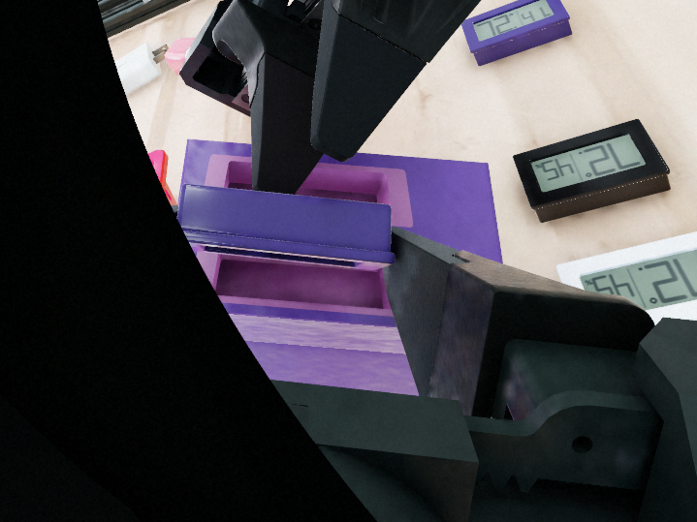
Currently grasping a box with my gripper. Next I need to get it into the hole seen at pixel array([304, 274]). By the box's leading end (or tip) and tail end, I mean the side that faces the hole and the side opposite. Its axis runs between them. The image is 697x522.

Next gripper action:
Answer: Tilt the box's tail end 14° farther from the camera, pivoting on its leading end. Shift the box 10.4 mm right and 2.0 mm closer to the camera. Then slide it straight in.
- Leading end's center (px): (280, 235)
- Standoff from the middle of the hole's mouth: 24.2 mm
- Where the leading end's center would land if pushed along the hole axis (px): (276, 259)
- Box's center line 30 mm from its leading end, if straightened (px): (288, 196)
